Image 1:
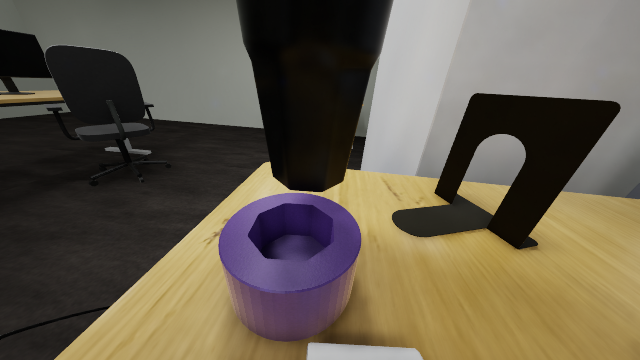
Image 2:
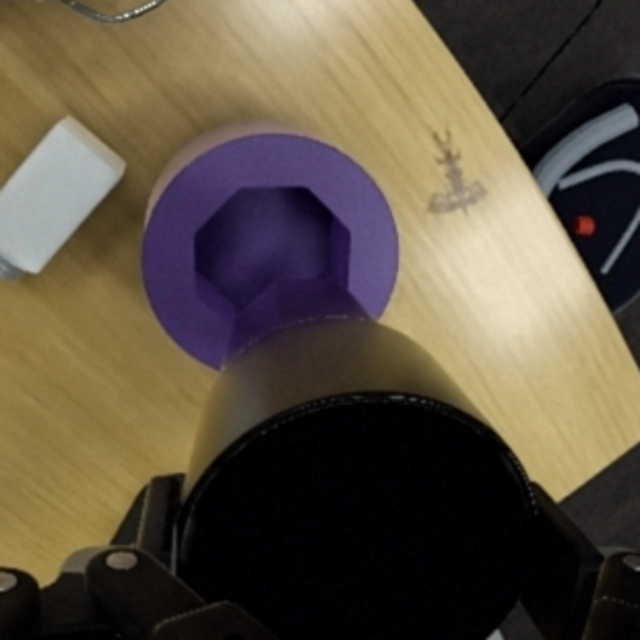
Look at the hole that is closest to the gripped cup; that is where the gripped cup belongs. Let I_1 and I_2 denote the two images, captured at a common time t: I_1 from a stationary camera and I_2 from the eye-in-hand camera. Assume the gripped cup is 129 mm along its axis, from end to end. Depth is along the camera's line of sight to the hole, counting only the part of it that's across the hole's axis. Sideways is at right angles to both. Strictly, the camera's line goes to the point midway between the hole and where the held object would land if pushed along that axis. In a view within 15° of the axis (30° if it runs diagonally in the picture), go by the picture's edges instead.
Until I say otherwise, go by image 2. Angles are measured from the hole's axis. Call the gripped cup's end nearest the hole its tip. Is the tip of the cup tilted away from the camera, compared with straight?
Yes

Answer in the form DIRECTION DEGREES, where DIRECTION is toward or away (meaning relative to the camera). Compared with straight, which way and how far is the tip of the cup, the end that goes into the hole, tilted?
away 5

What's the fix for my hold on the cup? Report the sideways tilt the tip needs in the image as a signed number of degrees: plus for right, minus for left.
-2°

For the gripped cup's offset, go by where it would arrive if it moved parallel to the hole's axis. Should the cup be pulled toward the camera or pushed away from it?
pulled

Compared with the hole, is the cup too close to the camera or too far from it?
Too far
